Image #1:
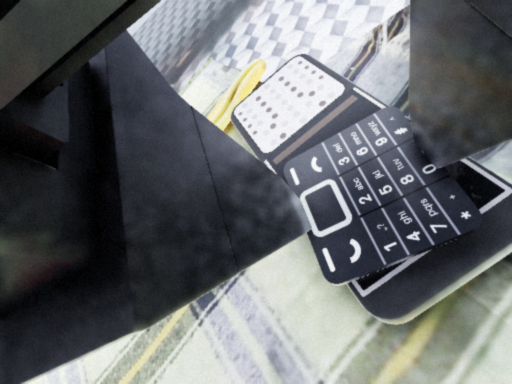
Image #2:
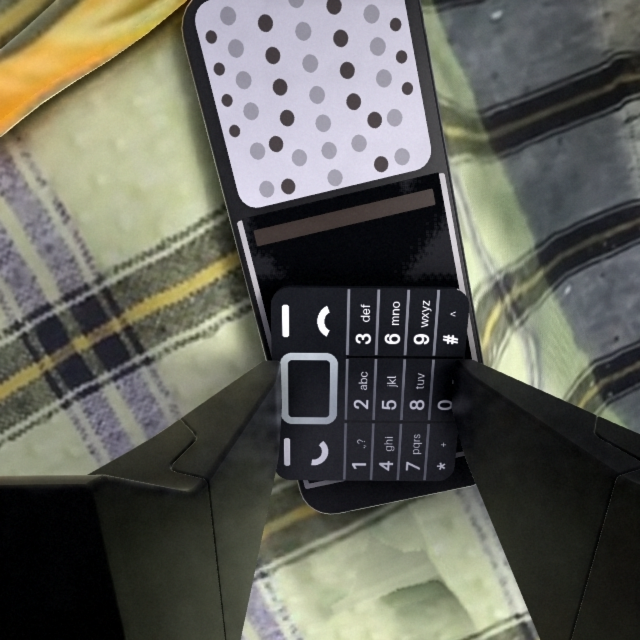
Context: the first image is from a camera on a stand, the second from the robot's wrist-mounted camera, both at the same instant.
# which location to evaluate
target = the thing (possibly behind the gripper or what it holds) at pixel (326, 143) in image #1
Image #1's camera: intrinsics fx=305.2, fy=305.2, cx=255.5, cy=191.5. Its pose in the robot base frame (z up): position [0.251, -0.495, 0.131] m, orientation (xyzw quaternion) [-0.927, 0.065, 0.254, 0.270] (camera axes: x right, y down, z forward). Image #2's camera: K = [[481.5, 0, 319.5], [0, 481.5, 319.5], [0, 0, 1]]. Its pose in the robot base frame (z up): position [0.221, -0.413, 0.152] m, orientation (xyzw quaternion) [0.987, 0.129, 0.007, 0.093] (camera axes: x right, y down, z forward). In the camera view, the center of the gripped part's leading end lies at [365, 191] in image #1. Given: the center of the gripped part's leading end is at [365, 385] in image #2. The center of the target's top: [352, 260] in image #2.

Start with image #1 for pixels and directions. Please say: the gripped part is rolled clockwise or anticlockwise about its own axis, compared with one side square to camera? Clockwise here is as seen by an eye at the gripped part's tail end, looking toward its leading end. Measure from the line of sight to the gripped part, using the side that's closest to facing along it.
anticlockwise
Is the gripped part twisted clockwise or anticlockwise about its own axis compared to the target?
clockwise
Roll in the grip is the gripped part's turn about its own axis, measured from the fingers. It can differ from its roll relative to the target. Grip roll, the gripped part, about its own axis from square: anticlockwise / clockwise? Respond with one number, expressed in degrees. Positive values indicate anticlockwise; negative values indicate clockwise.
-1
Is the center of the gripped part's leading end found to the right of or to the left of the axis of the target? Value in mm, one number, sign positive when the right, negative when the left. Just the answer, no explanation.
3
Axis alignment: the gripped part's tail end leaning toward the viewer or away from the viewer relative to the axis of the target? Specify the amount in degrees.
toward, 5°
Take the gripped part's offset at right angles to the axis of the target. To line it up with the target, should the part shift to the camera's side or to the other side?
the other side
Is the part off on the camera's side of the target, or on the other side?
the camera's side
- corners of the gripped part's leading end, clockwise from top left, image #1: [283, 168], [394, 107], [488, 227], [331, 290]
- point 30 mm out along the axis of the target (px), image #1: [293, 85]
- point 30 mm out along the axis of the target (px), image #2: [362, 273]
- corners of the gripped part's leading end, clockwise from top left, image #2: [271, 284], [467, 286], [450, 474], [275, 473]
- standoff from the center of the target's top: 3 mm
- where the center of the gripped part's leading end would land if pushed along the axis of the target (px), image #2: [364, 381]
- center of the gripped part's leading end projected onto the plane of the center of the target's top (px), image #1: [367, 196]
